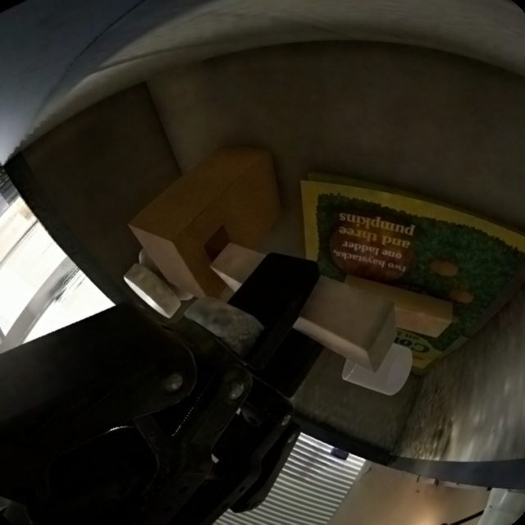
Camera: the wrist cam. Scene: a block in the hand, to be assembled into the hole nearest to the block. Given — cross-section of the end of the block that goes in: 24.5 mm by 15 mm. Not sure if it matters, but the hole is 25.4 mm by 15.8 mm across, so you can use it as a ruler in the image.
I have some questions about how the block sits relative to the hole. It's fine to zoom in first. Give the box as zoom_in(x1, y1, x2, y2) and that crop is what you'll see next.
zoom_in(150, 170, 410, 430)
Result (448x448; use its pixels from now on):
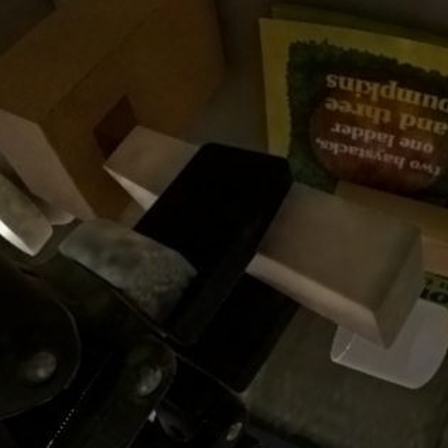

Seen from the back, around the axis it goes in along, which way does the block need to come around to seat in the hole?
Clockwise

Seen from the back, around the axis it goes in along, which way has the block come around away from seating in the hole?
Counterclockwise

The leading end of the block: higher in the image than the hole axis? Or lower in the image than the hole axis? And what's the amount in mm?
lower, 5.8 mm

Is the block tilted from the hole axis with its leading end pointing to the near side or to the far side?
far side

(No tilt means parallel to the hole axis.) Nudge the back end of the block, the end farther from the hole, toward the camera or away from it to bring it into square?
Away from it

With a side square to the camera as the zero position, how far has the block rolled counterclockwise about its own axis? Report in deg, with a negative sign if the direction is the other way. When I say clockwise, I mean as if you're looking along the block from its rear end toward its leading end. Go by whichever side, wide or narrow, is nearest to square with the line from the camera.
-17

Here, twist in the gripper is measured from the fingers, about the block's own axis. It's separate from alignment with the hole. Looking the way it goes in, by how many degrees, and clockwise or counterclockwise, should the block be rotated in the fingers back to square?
It should be rotated 6° clockwise back to square.

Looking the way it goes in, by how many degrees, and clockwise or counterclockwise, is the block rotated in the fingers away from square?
It's rotated 6° counterclockwise away from square.

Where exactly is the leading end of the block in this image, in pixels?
(143, 171)

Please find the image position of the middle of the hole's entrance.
(122, 142)

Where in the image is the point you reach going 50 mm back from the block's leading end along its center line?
(286, 241)

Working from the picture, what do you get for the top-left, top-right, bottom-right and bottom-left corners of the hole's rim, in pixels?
(126, 92), (148, 151), (120, 187), (91, 131)

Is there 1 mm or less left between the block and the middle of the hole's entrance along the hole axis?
no

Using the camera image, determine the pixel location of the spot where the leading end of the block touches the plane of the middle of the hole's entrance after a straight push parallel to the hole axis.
(115, 160)
